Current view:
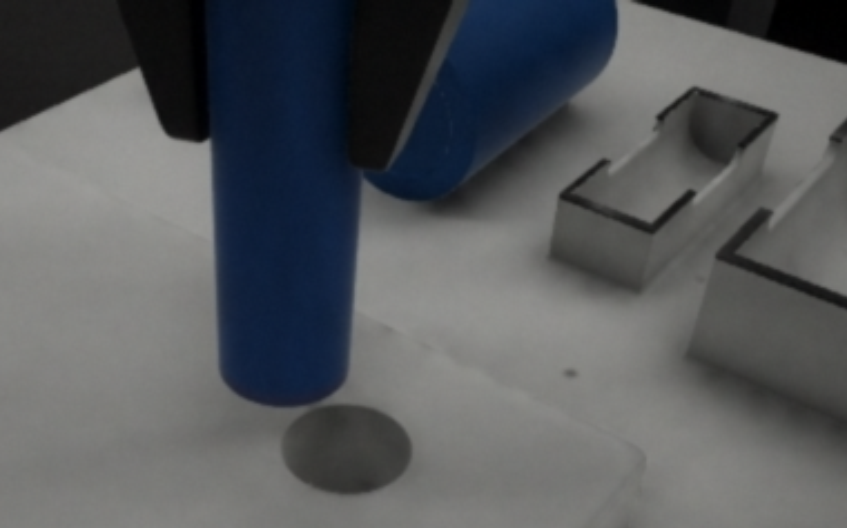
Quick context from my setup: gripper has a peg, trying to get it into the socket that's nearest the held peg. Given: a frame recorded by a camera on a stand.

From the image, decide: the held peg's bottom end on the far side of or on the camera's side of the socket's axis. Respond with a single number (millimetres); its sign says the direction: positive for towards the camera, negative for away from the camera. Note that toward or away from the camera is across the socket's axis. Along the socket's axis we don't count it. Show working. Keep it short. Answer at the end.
Lower end at (284, 366), socket at (346, 446)
Gap along the axis ≈ 12.8 mm
Pushed straight in, it lands at (284, 443)
Its miss has a component of 2.5 px away from the camera
Scale that way ≈ 5.27 px/mm
Offset = 2.5 / 5.27 = 0.5 mm
Answer: -0.5
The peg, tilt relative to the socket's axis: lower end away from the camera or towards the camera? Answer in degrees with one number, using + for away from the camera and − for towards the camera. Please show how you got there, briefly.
If it were straight, the peg would be seen about 51° from end-on
It's seen about 50° from end-on
Its rear end leans 51 - 50 = 1° towards the camera, so its lower end points away from the camera
Answer: 1
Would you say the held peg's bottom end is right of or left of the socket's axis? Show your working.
Lower end at (284, 366), socket at (346, 446)
Gap along the axis ≈ 12.8 mm
Pushed straight in, it lands at (284, 443)
Its miss has a component of 61.9 px left
Scale that way ≈ 7.71 px/mm
Offset = 61.9 / 7.71 = 8.0 mm
Answer: left
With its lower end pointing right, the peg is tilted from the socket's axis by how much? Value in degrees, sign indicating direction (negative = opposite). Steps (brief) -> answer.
Lower end at (284, 366)
30 mm back along its center line: (284, 145)
If it were straight, that would be at (282, 142)
The difference has a component of 2.7 px right
At about 9.64 px/mm, that's 2.7 / 9.64 = 0.3 mm
Its rear end leans asin(0.3 / 30) = 1° that way, so its lower end points left
Answer: -1
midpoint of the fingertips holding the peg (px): (303, 145)
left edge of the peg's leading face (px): (218, 364)
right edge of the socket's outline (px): (411, 447)
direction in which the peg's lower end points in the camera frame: [-0.03, 0.72, 0.70]
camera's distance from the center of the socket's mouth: 14.7 cm
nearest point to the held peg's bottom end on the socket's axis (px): (349, 370)
